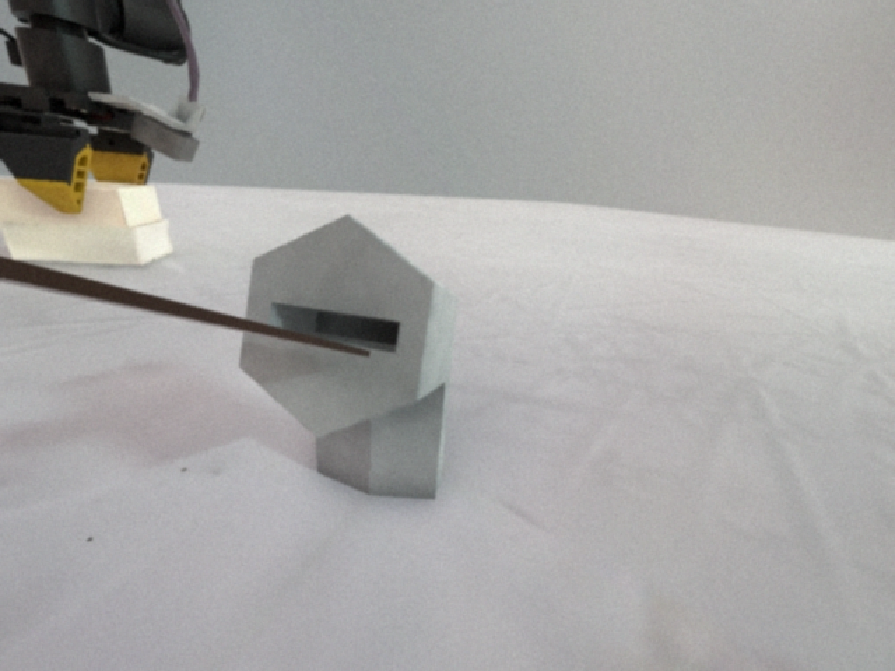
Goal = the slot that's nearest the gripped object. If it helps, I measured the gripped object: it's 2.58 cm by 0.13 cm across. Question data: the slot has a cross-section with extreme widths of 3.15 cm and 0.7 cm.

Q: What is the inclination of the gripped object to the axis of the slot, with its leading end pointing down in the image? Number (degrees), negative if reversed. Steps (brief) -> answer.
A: Leading end at (320, 344)
30 mm back along its center line: (213, 320)
If it were straight, that would be at (217, 350)
The difference has a component of 29.8 px up in the image
At about 6.89 px/mm, that's 29.8 / 6.89 = 4.3 mm
Its rear end leans asin(4.3 / 30) = 8° that way, so its leading end points down in the image
Answer: 8
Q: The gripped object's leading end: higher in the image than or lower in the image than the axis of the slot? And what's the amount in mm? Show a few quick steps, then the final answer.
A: Leading end at (320, 344), slot at (331, 326)
Gap along the axis ≈ 3.1 mm
Pushed straight in, it lands at (326, 344)
Its miss has a component of 17.5 px down in the image
Scale that way ≈ 4.38 px/mm
Offset = 17.5 / 4.38 = 4.0 mm
Answer: lower, 4.0 mm
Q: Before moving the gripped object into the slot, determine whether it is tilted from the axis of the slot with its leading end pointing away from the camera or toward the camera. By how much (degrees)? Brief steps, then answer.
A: If it were straight, the gripped object would be seen about 28° from end-on
It's seen about 30° from end-on
Its rear end leans 30 - 28 = 2° away from the camera, so its leading end points toward the camera
Answer: toward, 2°
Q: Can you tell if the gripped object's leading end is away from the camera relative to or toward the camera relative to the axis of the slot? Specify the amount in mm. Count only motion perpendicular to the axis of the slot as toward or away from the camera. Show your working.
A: Leading end at (320, 344), slot at (331, 326)
Gap along the axis ≈ 3.1 mm
Pushed straight in, it lands at (326, 344)
Its miss has a component of 5.0 px away from the camera
Scale that way ≈ 4.09 px/mm
Offset = 5.0 / 4.09 = 1.2 mm
Answer: away, 1.2 mm
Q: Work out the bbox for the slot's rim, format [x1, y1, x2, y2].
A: [267, 302, 399, 353]
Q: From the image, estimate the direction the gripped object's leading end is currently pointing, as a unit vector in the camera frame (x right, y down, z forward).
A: [0.20, 0.14, 0.97]
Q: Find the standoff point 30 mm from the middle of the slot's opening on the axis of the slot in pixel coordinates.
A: (239, 323)
